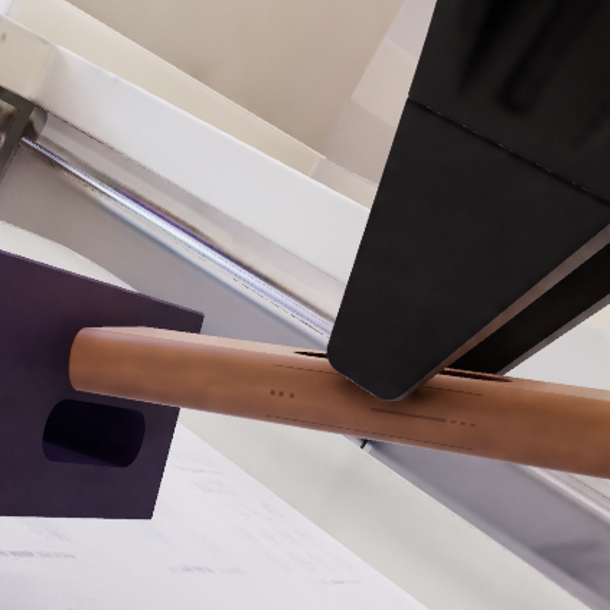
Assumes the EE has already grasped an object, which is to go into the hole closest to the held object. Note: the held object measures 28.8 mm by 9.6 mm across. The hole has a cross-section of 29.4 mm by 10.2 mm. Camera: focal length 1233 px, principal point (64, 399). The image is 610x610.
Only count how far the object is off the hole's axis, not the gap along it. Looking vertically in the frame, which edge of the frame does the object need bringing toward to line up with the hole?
The bottom edge
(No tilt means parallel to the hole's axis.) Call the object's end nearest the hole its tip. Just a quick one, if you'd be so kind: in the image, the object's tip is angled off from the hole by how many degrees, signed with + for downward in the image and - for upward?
+6°
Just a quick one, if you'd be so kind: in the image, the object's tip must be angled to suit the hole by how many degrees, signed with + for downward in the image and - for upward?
-6°
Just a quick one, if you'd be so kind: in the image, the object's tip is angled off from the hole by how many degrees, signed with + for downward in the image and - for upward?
+6°
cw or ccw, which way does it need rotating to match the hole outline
cw
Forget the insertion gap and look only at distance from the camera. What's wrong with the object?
Too close to the camera.
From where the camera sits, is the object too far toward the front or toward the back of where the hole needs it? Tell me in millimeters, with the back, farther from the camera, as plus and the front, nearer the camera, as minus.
-7.8 mm
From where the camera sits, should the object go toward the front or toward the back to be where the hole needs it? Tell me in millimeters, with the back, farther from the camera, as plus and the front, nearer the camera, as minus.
+7.8 mm
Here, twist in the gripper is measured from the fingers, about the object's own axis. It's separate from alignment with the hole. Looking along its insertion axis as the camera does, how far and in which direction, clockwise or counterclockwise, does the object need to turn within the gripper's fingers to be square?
It needs to turn 6° clockwise in the fingers.
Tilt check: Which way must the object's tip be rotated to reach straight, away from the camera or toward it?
The tip must be rotated 7° away from the camera.
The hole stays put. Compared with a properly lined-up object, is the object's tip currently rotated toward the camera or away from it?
The tip is rotated 7° toward the camera.
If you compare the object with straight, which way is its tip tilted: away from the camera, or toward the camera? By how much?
Toward the camera, 7 degrees
